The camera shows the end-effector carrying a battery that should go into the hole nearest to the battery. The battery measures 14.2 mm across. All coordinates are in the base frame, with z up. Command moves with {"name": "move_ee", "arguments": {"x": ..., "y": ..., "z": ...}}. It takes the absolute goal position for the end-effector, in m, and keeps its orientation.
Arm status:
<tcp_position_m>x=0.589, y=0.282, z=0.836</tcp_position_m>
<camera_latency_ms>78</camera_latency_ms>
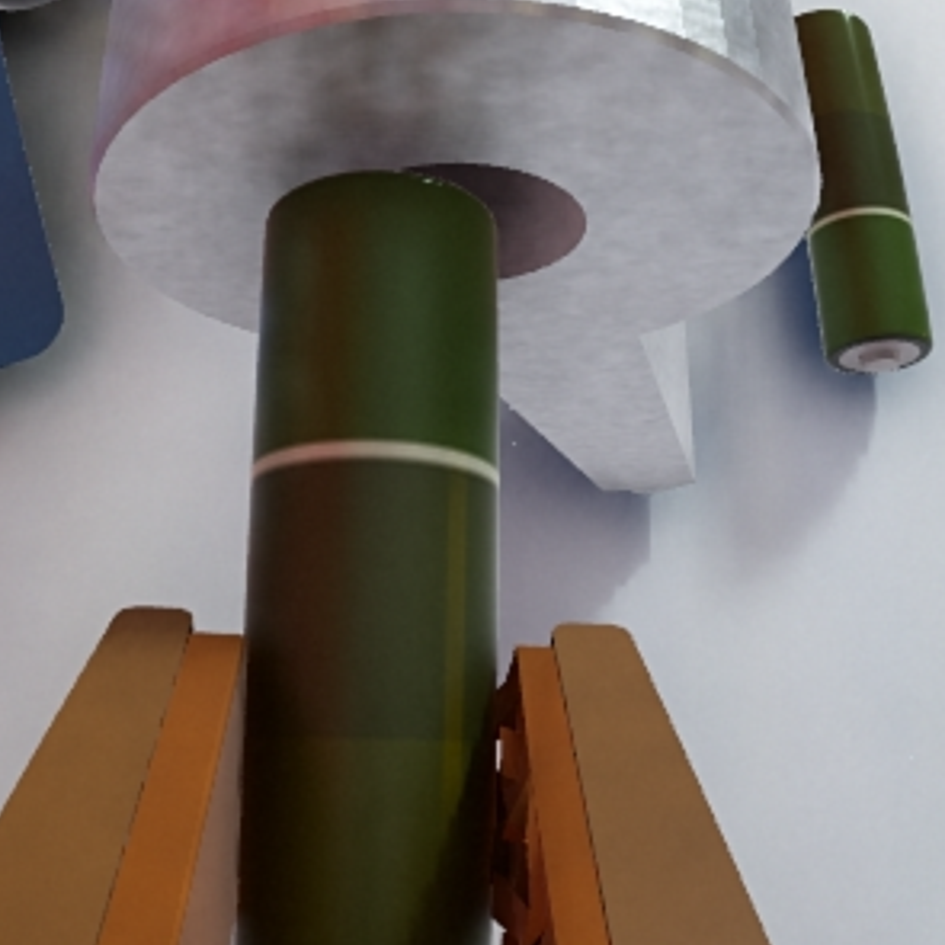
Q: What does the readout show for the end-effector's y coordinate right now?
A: 0.282
